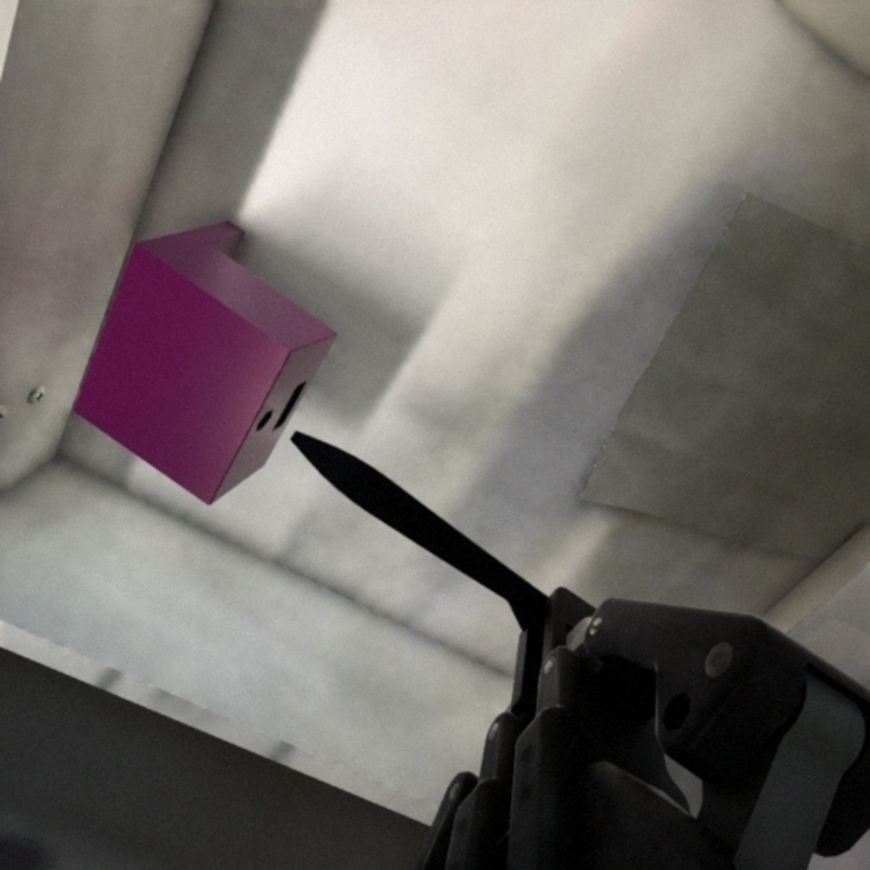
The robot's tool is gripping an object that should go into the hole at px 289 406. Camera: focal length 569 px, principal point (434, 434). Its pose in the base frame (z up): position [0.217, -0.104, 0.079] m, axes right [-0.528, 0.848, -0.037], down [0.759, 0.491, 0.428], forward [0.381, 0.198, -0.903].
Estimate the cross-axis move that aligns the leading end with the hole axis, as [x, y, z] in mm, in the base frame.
[-5.9, 0.9, -4.1]
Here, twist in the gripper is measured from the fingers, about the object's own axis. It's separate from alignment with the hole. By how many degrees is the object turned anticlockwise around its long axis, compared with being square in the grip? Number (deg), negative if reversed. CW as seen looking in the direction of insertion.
-19
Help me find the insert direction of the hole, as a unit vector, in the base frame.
[0.00, -0.98, -0.22]
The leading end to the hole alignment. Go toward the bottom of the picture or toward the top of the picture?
Up
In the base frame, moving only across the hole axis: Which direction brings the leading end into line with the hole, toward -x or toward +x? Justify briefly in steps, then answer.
Move toward the bottom of the picture ≈ -7.2 mm, along [0.87, -0.11, 0.48]
Move further from the camera ≈ 0.8 mm, along [0.49, 0.19, -0.85]
x: -7.2 × 0.87 + 0.8 × 0.49 = -5.9 mm
So: -x
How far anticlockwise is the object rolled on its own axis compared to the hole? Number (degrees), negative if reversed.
-22
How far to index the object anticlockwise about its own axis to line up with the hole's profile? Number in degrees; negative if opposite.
22
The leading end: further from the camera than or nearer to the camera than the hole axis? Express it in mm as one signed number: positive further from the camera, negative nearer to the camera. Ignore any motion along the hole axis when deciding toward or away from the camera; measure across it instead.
-0.8
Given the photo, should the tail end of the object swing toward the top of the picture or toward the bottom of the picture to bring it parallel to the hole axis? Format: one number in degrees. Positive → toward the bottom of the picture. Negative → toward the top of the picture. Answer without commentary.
0
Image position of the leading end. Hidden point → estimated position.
(293, 434)
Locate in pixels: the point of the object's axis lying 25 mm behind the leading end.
(355, 477)
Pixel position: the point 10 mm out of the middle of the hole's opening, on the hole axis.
(314, 423)
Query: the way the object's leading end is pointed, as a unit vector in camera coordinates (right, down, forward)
[-0.83, -0.56, 0.05]
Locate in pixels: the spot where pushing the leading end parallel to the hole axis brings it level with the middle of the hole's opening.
(276, 423)
